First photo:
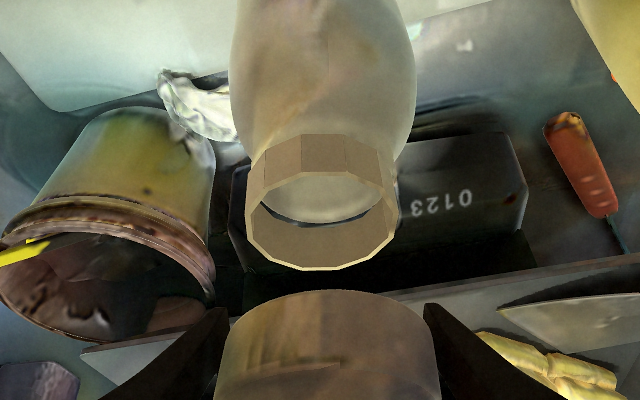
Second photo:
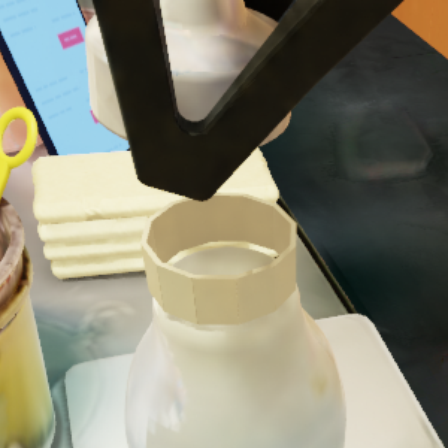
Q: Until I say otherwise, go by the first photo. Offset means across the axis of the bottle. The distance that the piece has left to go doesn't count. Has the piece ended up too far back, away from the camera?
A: Yes
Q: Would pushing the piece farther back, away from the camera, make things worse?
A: Yes
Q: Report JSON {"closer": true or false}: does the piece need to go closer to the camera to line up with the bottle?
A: {"closer": true}
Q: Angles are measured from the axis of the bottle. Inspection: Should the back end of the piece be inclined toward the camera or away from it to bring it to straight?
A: The back end should be inclined 5° away from the camera.
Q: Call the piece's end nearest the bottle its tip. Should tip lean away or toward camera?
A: toward
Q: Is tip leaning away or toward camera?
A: away
